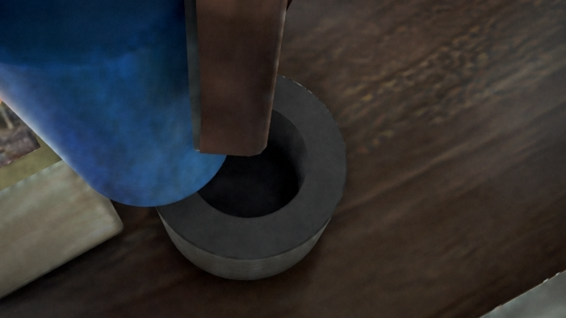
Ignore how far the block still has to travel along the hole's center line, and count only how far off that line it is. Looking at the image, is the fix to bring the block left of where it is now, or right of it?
The fix is to bring it right.
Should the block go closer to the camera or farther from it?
Farther
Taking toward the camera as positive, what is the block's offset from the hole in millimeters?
6.6 mm
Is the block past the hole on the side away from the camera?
No
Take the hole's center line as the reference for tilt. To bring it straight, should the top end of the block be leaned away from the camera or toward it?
Lean it 4 degrees away from the camera.
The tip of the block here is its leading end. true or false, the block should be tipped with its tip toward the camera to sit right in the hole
true
